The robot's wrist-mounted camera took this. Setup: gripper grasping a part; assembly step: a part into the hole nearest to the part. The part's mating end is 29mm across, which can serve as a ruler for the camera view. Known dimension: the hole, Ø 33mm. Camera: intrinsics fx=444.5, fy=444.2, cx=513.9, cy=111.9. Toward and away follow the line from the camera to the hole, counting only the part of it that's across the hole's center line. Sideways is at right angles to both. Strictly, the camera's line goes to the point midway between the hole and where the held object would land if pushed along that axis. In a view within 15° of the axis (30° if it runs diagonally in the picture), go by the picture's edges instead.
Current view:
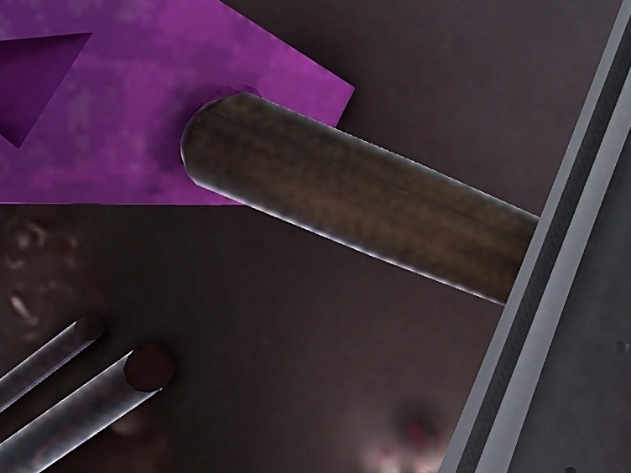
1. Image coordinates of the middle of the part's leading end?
(210, 130)

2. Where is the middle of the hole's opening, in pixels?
(225, 130)

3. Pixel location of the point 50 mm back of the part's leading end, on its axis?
(368, 196)

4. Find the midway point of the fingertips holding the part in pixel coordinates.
(612, 294)

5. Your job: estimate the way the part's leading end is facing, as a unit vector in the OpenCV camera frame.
[-0.93, -0.37, 0.05]

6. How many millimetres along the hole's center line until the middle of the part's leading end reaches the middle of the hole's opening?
8.7 mm

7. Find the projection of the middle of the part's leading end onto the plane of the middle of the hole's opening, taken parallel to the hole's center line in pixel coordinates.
(185, 119)

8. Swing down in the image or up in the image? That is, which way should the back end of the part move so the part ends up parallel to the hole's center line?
Down

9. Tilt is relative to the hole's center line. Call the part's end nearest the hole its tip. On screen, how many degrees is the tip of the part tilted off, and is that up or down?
2°, down

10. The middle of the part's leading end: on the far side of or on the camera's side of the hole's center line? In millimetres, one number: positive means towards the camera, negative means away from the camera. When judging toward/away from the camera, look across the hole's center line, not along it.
17.1

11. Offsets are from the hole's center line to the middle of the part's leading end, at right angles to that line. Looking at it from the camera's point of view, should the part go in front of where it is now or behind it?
behind

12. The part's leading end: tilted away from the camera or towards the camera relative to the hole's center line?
Towards

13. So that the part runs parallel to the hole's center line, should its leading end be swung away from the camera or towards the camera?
Away
